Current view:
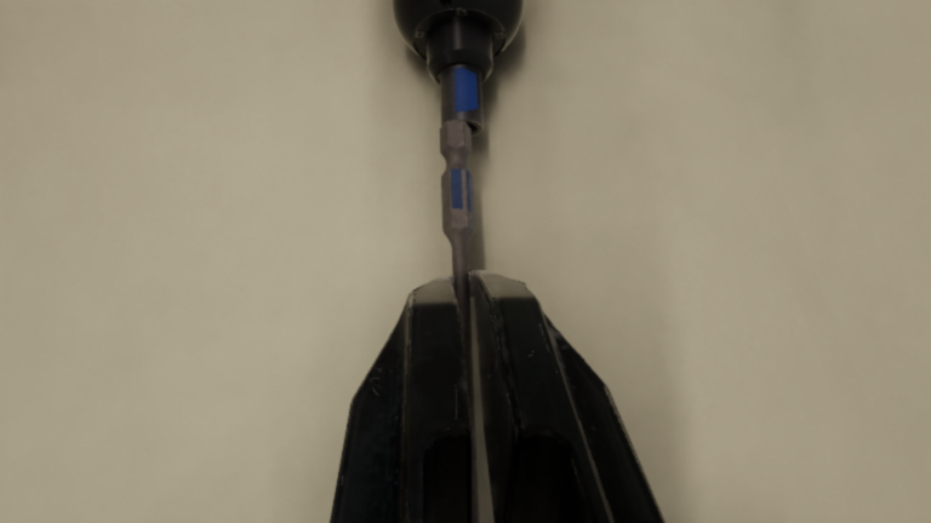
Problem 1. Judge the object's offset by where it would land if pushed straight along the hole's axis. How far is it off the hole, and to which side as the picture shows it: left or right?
1.8 mm to the left
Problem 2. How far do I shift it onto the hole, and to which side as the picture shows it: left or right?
1.8 mm to the right
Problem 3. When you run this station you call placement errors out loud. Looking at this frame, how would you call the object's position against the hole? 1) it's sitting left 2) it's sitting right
1
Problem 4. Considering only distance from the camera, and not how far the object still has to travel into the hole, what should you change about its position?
Move it farther from the camera
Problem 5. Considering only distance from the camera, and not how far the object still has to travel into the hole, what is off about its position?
It is too close to the camera
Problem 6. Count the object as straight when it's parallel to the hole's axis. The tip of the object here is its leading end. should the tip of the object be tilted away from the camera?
no
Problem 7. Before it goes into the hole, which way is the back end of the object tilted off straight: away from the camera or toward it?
The back end is tilted 2° toward the camera.
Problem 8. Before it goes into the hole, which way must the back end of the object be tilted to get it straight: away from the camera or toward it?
The back end must be tilted 2° away from the camera.
